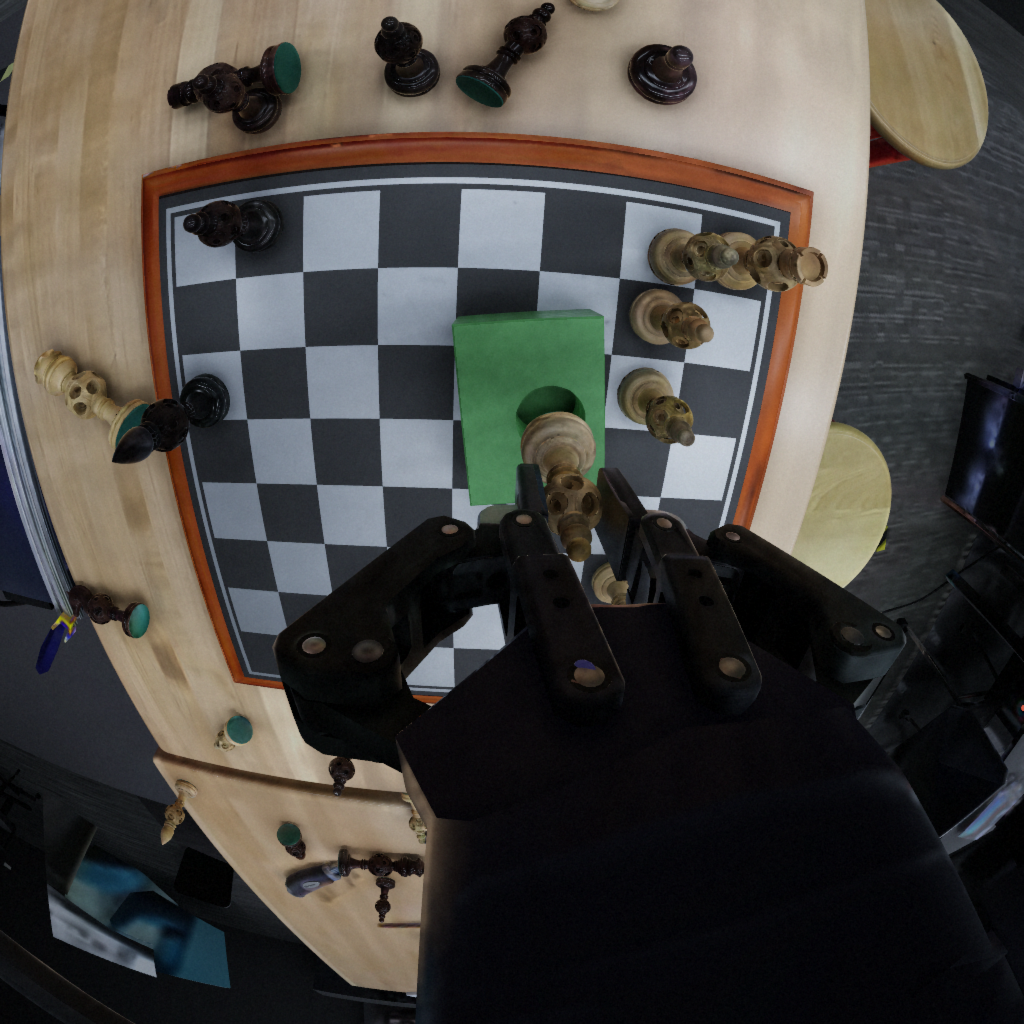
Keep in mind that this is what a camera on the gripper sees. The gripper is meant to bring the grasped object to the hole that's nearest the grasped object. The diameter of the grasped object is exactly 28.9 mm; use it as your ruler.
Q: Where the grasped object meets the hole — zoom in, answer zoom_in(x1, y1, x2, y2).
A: zoom_in(420, 350, 730, 660)
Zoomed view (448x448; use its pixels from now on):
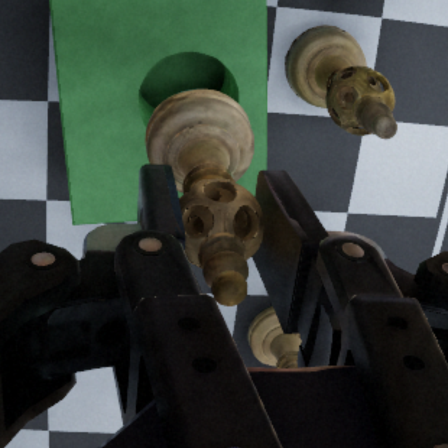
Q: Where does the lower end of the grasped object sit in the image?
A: [197, 134]
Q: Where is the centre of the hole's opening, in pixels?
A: [189, 100]
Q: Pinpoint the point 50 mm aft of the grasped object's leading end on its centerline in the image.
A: [218, 245]
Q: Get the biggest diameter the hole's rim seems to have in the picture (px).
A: 101 px
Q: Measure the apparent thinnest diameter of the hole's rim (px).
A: 96 px
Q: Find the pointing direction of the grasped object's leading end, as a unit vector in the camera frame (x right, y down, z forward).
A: [-0.02, -0.59, 0.81]
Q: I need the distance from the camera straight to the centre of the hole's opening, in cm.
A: 23.0 cm
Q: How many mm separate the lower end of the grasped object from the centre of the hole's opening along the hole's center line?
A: 31 mm
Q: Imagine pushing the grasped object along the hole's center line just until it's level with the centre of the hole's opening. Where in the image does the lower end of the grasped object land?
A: [187, 100]
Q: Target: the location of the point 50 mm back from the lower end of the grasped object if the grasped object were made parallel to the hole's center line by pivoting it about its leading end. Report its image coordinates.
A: [222, 215]
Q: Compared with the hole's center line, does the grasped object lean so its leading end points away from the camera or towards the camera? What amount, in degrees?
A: Towards, 8 degrees
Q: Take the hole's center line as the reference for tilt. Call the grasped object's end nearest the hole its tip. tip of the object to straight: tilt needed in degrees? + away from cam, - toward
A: +8°
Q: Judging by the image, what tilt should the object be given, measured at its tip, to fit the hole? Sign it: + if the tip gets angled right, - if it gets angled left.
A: -3°
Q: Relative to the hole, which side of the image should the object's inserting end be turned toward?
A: Left
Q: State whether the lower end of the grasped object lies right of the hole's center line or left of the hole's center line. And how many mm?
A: 0 mm
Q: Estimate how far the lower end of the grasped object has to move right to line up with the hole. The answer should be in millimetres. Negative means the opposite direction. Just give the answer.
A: 0
